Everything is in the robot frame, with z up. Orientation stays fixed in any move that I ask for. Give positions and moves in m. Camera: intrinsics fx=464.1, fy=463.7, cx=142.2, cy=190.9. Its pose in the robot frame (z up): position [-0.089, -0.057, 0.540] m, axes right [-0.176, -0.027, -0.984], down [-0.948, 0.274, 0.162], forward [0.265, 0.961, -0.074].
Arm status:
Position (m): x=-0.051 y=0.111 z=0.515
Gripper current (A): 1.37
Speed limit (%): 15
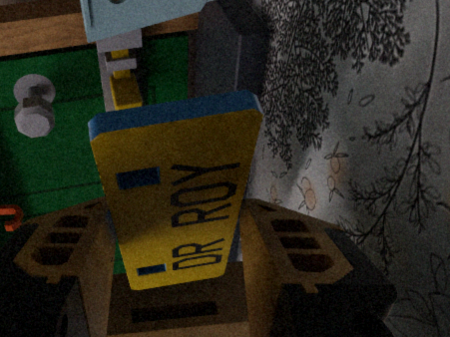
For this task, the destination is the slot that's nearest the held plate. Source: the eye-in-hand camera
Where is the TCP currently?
x=-0.051 y=0.111 z=0.515
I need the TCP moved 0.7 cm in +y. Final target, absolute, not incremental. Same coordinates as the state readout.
x=-0.051 y=0.118 z=0.515
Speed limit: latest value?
15%
